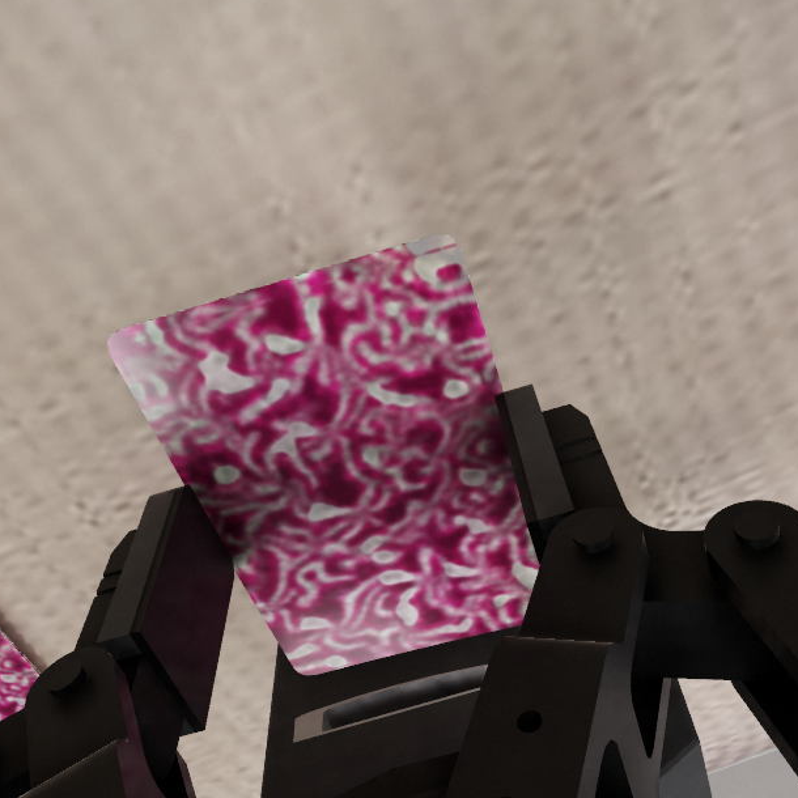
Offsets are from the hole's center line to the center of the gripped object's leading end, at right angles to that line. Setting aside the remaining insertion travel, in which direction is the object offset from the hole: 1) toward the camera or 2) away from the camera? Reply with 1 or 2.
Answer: 1
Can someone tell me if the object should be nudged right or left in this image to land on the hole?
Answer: It should be nudged right.
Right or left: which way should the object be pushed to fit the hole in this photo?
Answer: It should be pushed to the right.
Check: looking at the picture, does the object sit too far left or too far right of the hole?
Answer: Too far left
